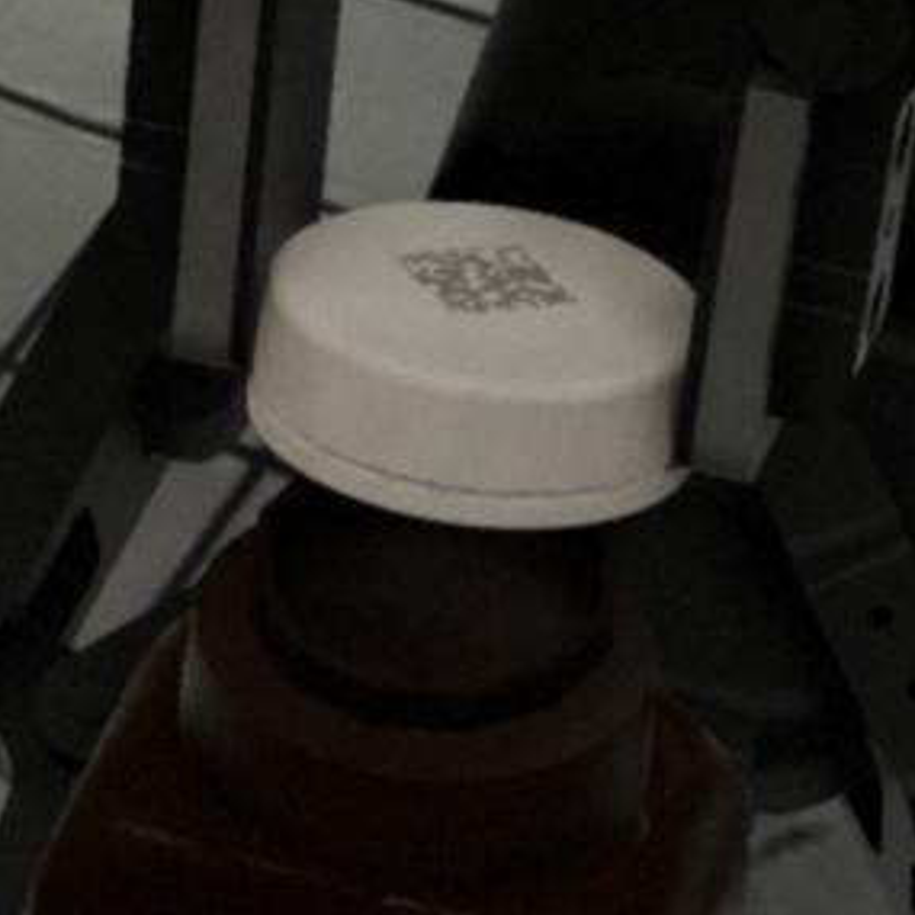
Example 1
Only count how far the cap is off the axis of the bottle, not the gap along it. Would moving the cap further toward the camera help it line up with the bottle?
No
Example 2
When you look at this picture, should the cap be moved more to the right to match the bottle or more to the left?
left
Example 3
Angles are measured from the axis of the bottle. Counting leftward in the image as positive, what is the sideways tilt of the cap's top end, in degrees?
-4°
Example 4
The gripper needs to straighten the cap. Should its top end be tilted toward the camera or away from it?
toward
